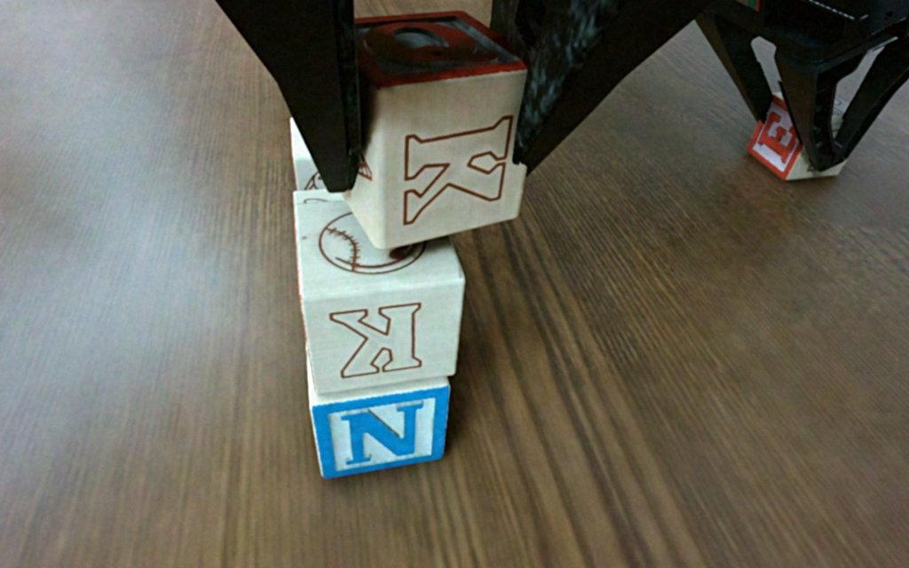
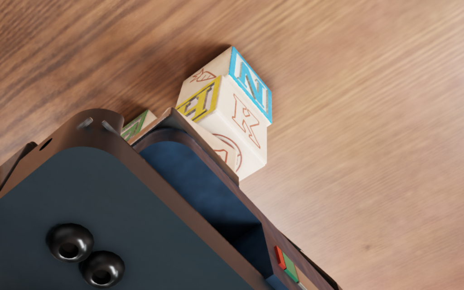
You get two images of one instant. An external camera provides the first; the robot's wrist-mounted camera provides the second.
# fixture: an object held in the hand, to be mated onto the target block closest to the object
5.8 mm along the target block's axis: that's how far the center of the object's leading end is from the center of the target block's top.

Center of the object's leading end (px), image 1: [419, 193]
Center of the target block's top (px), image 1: [374, 236]
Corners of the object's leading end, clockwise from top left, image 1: [324, 170], [451, 147], [521, 218], [377, 254]
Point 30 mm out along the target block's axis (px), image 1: [369, 89]
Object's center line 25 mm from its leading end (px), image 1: [424, 70]
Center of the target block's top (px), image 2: [211, 158]
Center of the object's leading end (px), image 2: [181, 156]
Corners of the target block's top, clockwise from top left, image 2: [155, 150], [215, 108], [268, 165], [208, 201]
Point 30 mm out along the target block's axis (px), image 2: [203, 210]
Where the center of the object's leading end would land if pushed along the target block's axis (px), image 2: [183, 147]
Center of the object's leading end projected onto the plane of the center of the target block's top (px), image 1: [418, 217]
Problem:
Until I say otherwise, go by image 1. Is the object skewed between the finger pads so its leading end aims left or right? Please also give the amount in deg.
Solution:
0°
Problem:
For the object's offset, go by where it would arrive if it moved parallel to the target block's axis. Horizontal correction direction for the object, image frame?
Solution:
left
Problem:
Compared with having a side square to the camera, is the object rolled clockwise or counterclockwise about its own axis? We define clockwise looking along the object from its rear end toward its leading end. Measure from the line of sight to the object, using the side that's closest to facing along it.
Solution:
Counterclockwise
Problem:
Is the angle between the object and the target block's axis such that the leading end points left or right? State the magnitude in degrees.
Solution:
Left, 1°
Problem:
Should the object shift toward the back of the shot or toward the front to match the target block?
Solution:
Toward the front
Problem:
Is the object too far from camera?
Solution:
Yes
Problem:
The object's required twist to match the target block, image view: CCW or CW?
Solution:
CW
